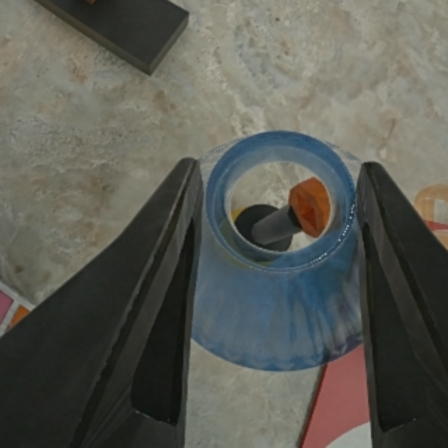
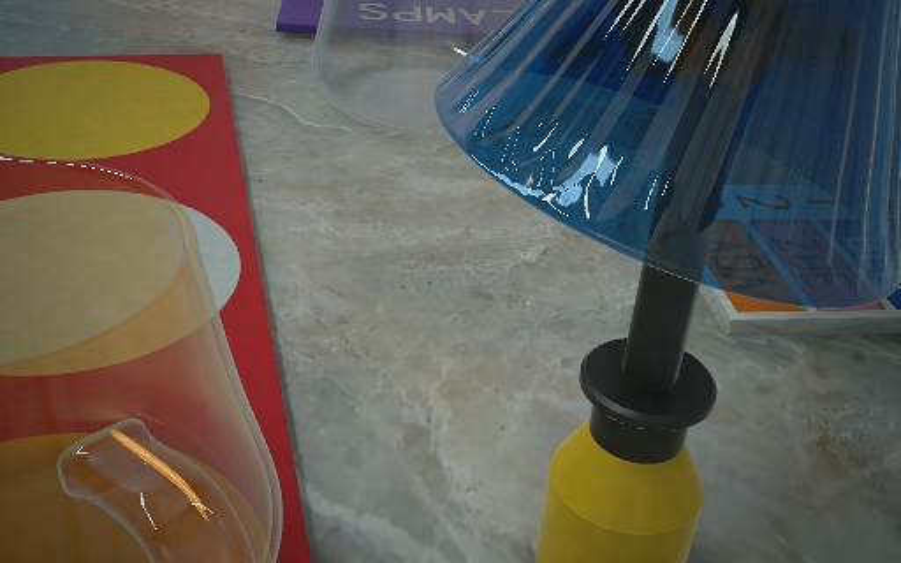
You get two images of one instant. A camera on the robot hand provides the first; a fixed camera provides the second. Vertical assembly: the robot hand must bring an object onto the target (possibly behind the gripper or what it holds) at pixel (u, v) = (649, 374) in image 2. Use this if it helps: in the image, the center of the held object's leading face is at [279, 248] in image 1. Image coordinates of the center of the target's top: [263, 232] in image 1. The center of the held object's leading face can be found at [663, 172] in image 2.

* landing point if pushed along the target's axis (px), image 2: [628, 345]
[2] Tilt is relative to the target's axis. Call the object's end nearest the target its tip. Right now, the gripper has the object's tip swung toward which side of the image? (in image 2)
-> Left
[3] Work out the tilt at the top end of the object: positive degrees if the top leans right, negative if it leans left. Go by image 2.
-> +12.3°
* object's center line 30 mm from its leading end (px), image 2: [728, 29]
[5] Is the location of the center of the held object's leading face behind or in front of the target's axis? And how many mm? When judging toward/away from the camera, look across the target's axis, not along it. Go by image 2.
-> behind, 9 mm
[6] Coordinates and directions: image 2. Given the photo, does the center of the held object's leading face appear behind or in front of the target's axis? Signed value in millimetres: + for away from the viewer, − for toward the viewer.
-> 9
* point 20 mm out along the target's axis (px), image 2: [666, 296]
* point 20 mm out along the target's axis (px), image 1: [272, 228]
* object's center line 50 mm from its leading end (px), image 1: [279, 223]
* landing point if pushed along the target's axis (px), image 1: [257, 253]
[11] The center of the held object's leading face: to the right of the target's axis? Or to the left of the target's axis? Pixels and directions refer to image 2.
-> left
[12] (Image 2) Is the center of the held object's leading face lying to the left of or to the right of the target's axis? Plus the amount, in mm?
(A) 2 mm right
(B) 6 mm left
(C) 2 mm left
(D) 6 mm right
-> B
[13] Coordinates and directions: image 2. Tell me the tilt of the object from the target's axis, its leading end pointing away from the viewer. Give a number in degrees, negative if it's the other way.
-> -7.0
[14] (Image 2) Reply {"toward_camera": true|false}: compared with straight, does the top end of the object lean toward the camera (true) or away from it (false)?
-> {"toward_camera": false}
